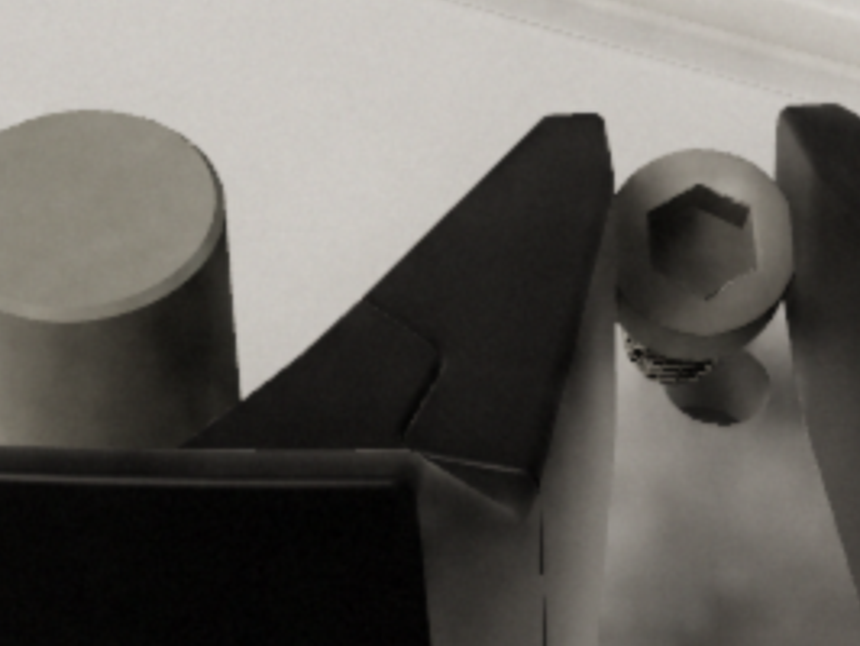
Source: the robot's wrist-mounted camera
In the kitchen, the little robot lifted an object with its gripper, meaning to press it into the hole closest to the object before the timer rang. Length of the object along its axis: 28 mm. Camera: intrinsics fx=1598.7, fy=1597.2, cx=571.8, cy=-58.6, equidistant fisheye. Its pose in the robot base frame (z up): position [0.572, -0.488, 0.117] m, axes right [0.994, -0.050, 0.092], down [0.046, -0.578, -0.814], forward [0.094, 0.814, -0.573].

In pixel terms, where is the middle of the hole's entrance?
[717, 381]
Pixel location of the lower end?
[672, 335]
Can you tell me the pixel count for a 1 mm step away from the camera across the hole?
9.1
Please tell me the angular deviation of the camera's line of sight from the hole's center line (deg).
40°
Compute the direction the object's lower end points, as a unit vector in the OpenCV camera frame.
[-0.01, 0.45, 0.89]
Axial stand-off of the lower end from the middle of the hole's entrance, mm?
4.9 mm
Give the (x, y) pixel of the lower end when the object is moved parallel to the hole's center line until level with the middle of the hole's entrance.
[664, 373]
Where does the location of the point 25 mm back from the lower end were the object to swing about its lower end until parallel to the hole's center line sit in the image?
[719, 105]
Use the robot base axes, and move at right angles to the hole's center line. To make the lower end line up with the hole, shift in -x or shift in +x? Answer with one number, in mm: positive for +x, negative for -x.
+4.4
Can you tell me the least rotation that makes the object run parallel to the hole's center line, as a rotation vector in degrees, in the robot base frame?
[-28, 6, 0]
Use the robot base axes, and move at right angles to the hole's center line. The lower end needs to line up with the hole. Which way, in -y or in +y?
-y
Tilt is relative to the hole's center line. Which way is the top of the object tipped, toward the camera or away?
toward
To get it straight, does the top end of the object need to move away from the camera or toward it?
Away
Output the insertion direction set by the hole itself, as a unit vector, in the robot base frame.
[0.00, 0.00, -1.00]
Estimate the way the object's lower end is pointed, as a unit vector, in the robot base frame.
[0.10, 0.47, -0.88]
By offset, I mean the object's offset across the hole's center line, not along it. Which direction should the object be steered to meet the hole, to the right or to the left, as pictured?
It should be steered to the right.
